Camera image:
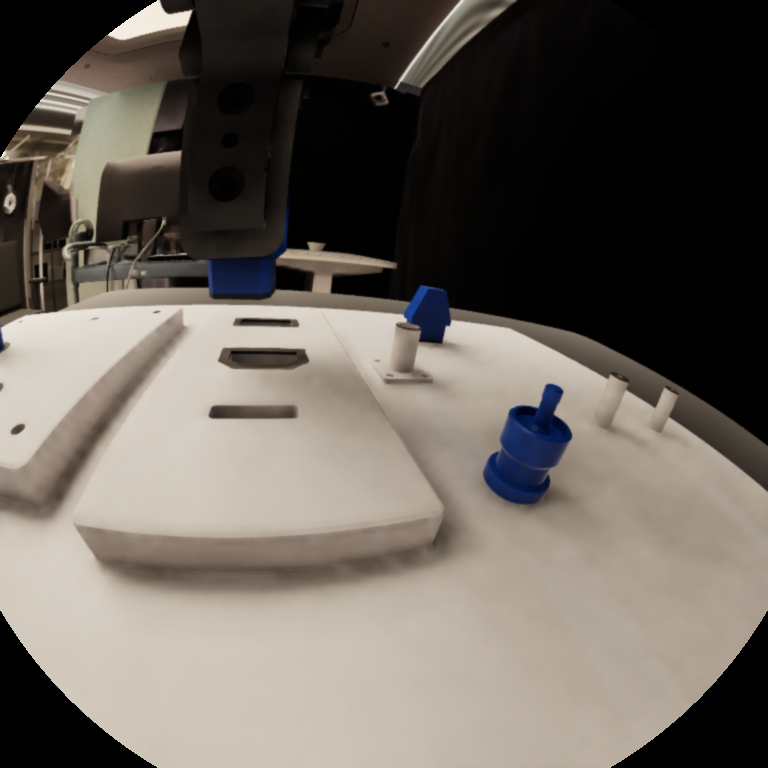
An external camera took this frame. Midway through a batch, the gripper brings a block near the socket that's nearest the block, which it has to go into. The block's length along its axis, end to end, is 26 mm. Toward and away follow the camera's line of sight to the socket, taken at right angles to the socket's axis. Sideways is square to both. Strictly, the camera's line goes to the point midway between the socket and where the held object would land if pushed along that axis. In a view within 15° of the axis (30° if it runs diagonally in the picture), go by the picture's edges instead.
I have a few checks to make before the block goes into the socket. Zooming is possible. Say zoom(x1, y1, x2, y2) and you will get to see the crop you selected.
zoom(160, 240, 340, 420)
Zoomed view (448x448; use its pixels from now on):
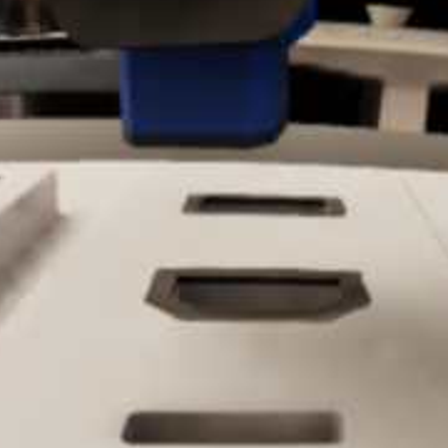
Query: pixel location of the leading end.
(202, 135)
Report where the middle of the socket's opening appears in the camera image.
(255, 292)
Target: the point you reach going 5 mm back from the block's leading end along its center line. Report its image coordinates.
(200, 88)
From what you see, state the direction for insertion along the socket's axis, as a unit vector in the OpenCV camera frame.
[-0.16, 0.90, 0.40]
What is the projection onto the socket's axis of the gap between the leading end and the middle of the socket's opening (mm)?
15.8 mm
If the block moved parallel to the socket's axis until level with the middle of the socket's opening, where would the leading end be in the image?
(200, 282)
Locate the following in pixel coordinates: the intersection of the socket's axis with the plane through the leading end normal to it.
(260, 141)
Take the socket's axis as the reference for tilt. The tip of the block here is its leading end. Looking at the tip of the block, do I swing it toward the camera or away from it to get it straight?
Toward
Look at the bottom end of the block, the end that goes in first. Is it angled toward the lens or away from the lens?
away
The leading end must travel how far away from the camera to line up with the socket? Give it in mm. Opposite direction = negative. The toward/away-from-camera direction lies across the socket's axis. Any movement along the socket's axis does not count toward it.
-3.3
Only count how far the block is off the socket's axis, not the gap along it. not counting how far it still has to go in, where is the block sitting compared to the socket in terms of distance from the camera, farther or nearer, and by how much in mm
farther, 3.3 mm
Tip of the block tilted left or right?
Right
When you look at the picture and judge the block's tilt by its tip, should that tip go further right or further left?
The tip should go further left.
